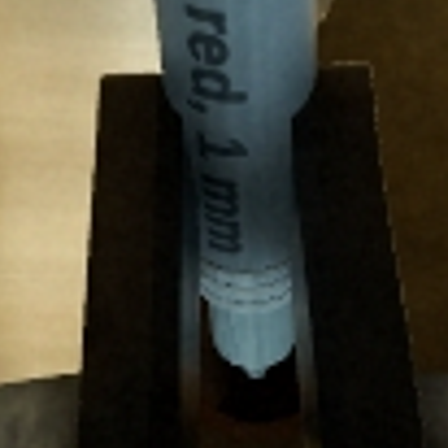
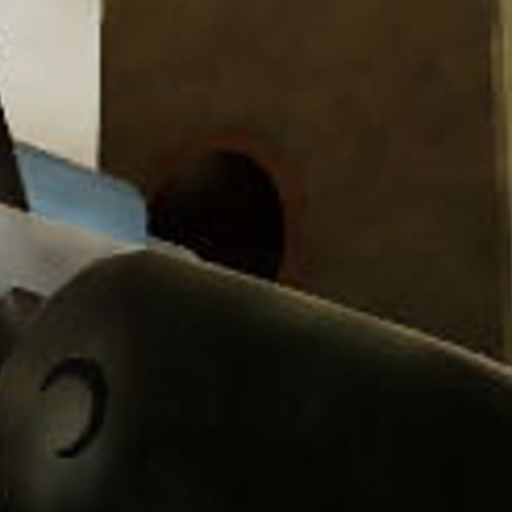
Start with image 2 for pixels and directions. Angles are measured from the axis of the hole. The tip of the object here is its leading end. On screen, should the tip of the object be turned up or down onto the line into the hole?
up

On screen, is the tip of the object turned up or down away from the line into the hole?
down

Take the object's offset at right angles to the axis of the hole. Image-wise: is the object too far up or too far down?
Too far down

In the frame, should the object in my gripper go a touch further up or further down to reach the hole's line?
up

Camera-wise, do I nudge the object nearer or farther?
farther

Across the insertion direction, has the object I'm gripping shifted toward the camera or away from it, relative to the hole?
It has shifted toward the camera.

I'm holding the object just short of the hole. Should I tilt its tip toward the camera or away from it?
Away from the camera.
